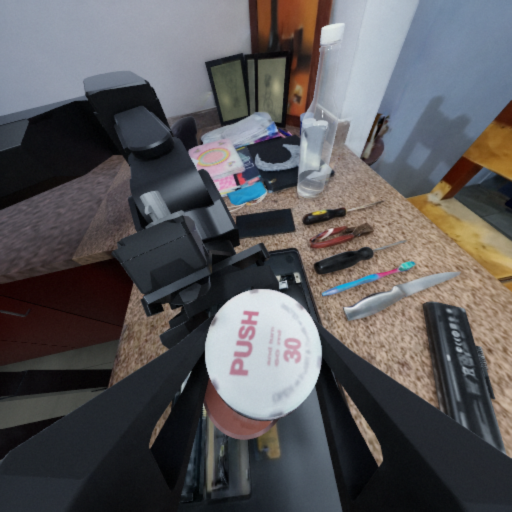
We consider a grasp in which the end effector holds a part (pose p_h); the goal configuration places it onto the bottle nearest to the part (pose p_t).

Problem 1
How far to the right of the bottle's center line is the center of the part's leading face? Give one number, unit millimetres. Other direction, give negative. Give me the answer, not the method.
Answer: 11.3
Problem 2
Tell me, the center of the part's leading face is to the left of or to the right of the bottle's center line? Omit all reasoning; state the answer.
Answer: right
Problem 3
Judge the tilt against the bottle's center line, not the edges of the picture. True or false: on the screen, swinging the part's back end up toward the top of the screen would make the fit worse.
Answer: True
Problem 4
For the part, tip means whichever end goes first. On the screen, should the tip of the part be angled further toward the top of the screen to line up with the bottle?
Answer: Yes
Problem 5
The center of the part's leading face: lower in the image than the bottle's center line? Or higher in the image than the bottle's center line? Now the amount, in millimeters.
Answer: 13.5 mm higher
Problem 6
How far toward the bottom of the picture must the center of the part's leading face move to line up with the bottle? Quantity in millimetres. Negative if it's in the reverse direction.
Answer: 13.5
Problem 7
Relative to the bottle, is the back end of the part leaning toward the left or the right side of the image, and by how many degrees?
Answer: Toward the right side, 6 degrees
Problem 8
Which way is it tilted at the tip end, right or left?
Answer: left
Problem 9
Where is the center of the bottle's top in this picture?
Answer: (244, 375)
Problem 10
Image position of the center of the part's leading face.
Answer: (262, 346)
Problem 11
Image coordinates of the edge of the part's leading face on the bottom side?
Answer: (264, 421)
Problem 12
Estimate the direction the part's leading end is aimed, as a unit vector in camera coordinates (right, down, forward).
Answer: [0.02, 0.67, 0.74]
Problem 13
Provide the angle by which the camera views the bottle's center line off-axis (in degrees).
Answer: 11
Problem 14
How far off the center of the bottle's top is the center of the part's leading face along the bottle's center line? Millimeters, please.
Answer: Unclear when looking along the axis: probably 0 to 12 mm. A look from the side would settle it.
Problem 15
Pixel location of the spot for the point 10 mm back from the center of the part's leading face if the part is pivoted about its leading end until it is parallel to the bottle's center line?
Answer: (260, 344)
